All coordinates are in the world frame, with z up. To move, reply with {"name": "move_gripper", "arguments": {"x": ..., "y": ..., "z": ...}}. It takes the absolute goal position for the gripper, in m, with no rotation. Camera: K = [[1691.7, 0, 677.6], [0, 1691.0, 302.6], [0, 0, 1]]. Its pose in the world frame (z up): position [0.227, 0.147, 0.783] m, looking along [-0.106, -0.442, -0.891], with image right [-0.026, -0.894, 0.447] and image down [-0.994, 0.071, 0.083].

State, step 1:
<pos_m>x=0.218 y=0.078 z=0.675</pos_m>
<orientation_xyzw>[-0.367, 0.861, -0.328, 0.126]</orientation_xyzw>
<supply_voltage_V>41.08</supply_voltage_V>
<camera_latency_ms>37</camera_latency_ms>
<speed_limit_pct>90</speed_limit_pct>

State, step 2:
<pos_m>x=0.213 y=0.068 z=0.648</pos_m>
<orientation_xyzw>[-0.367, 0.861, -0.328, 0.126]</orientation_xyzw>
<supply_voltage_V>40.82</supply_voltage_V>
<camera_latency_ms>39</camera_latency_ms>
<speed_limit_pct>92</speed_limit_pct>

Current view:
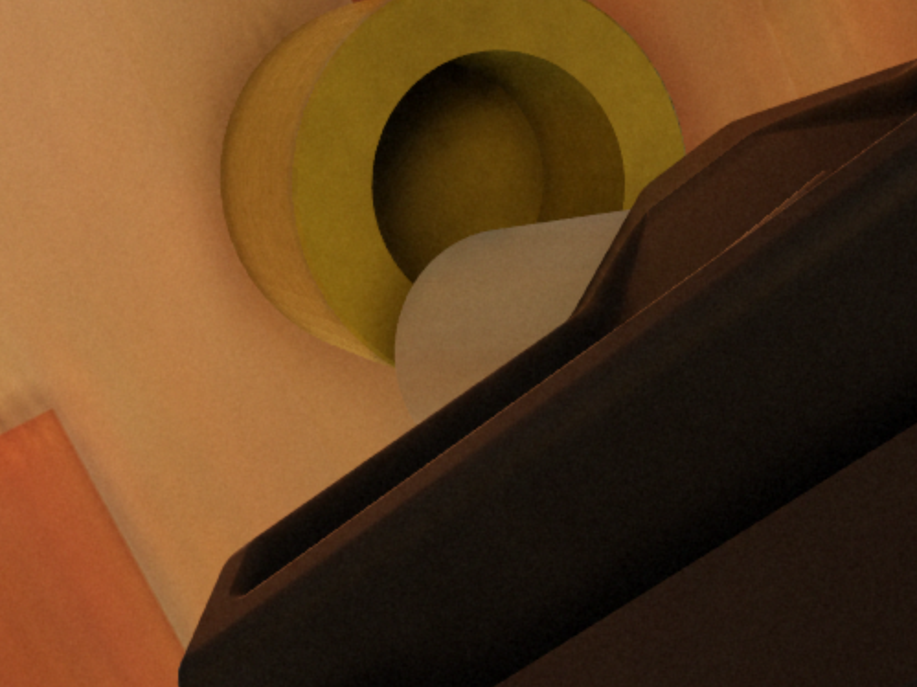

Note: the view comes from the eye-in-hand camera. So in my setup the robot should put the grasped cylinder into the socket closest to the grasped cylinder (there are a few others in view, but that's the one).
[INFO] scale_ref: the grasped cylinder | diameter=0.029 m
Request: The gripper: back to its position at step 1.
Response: {"name": "move_gripper", "arguments": {"x": 0.218, "y": 0.078, "z": 0.675}}

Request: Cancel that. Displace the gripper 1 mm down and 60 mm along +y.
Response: {"name": "move_gripper", "arguments": {"x": 0.213, "y": 0.128, "z": 0.647}}

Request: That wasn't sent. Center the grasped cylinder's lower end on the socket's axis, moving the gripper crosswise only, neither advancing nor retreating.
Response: {"name": "move_gripper", "arguments": {"x": 0.232, "y": 0.066, "z": 0.648}}
